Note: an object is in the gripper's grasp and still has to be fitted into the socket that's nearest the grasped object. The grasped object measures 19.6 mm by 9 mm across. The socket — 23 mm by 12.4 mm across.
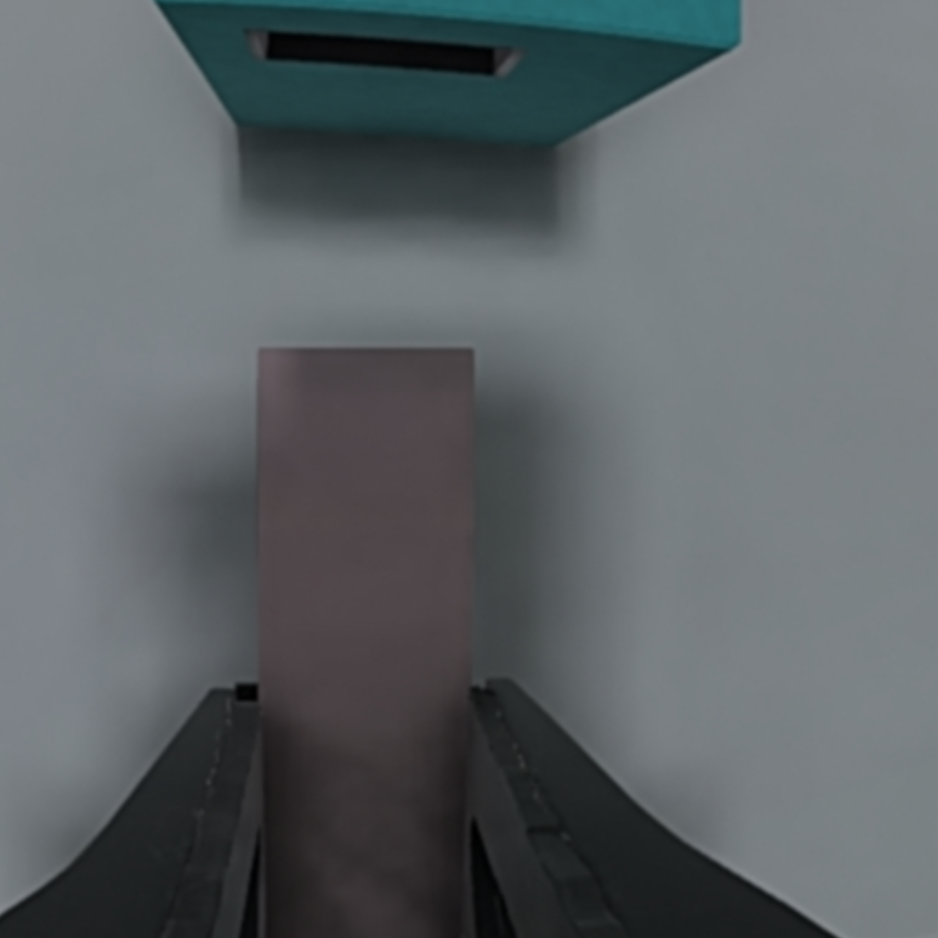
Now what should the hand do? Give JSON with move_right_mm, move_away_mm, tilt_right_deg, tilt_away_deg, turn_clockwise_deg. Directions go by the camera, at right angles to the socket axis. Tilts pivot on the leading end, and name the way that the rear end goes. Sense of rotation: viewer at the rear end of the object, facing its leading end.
{"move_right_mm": -0.1, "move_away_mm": -0.7, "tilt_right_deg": -4, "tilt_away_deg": 7, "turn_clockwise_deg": 1}
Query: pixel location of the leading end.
[365, 350]
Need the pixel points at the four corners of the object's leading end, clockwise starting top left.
[257, 347], [474, 347], [463, 352], [264, 352]
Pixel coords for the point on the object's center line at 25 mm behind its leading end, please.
[364, 612]
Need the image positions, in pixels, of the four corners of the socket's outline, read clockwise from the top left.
[256, 31], [515, 49], [493, 75], [265, 59]
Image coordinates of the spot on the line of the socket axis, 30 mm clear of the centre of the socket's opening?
[362, 370]
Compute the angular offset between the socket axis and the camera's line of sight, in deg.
78
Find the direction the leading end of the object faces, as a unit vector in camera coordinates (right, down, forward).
[0.00, -1.00, 0.07]
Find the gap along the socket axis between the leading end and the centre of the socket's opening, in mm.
28.1
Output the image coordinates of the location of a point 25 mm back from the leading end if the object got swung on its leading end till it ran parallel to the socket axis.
[347, 603]
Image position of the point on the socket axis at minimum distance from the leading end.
[364, 350]
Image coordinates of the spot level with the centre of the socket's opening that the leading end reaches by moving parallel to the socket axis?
[383, 55]
